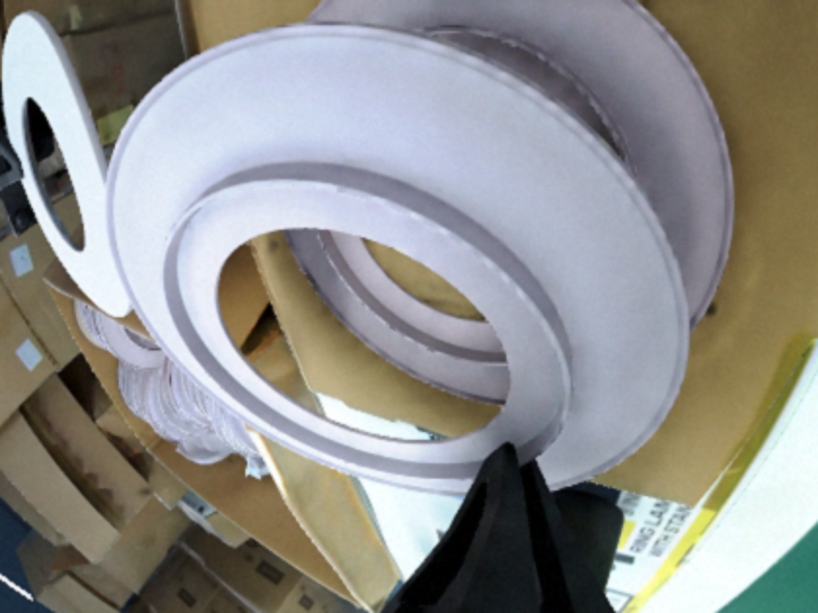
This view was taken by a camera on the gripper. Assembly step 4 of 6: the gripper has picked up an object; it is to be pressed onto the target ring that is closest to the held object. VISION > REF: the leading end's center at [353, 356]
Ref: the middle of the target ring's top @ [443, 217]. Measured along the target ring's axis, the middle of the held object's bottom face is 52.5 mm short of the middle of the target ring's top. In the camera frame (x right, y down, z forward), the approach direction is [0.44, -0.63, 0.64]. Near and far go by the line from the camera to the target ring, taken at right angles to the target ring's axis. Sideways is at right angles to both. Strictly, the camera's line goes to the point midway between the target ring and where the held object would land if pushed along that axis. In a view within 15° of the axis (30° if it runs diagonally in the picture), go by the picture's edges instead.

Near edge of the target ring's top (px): [589, 92]
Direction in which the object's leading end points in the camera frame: [0.23, -0.78, 0.59]
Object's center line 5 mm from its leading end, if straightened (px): [344, 366]
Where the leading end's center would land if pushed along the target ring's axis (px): [430, 277]
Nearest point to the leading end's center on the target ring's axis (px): [356, 288]
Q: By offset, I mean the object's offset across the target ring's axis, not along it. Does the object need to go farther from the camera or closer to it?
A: Closer to the camera, by 25 mm.
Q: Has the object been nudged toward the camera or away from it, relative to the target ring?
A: Away from it
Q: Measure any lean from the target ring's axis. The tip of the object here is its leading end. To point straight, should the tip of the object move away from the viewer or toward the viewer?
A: toward
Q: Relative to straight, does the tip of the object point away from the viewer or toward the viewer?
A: away
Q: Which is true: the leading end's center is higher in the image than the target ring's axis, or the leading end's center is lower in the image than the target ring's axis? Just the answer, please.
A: Lower
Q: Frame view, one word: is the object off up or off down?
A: down
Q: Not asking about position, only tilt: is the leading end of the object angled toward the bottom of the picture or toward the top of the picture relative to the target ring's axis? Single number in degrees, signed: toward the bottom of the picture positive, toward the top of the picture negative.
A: -15
